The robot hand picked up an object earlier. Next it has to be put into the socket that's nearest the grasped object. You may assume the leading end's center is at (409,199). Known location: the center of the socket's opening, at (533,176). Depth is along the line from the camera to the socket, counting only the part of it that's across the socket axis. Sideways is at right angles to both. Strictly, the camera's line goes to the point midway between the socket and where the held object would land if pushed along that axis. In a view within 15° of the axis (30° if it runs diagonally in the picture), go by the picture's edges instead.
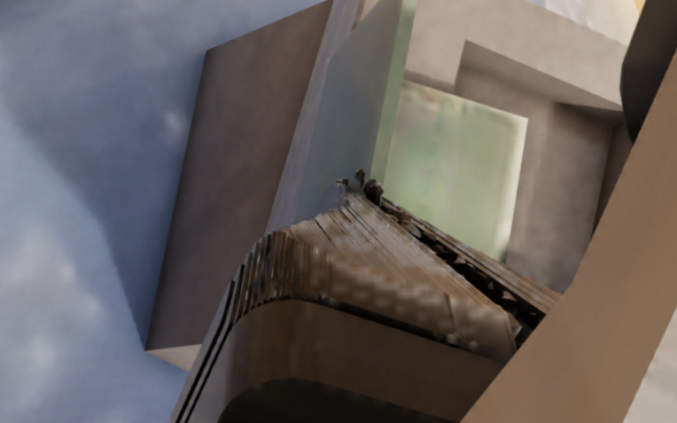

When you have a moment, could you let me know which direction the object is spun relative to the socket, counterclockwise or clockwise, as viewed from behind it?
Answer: Counterclockwise
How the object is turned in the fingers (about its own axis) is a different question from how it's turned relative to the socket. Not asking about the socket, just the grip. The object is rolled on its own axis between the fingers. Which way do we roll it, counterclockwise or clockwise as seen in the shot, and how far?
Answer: Clockwise, 5°
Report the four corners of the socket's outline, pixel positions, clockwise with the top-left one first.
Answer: (465,39), (640,113), (602,312), (412,247)
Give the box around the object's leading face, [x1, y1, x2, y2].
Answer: [280, 59, 522, 335]
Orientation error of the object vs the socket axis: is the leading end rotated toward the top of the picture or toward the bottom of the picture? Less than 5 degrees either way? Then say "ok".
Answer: ok
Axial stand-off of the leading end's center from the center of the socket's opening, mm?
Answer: 1.4 mm
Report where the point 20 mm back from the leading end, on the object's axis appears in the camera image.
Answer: (451,178)
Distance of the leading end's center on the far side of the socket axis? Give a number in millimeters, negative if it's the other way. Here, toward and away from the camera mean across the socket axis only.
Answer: -28.5
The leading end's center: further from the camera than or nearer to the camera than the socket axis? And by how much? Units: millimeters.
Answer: 28.5 mm nearer
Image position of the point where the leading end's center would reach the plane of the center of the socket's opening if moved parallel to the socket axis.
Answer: (406,200)
